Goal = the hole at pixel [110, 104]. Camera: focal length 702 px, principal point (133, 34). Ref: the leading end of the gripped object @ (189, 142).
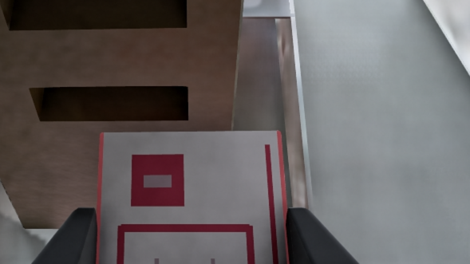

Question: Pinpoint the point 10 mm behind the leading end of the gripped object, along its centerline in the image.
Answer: (190, 200)

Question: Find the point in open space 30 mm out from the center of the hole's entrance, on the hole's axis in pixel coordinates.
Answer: (101, 252)

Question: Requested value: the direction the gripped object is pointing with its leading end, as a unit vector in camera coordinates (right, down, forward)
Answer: [0.02, -0.89, 0.46]

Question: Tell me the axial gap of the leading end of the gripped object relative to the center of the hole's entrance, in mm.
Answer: 14.2

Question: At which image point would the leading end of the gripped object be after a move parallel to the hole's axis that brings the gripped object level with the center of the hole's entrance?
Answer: (188, 74)

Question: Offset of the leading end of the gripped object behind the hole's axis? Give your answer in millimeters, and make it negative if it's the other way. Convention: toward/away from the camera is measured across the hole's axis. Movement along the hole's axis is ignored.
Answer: -11.1

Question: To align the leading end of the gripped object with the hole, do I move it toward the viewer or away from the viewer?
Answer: Away

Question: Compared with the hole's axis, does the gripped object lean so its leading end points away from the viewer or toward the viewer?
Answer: Toward

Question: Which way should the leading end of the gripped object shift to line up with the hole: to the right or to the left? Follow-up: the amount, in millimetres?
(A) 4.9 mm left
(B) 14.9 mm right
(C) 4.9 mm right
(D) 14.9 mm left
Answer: D

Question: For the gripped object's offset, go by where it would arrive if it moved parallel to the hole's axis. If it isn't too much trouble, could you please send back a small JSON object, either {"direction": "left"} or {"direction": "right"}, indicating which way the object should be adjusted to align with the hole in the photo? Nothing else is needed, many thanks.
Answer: {"direction": "left"}
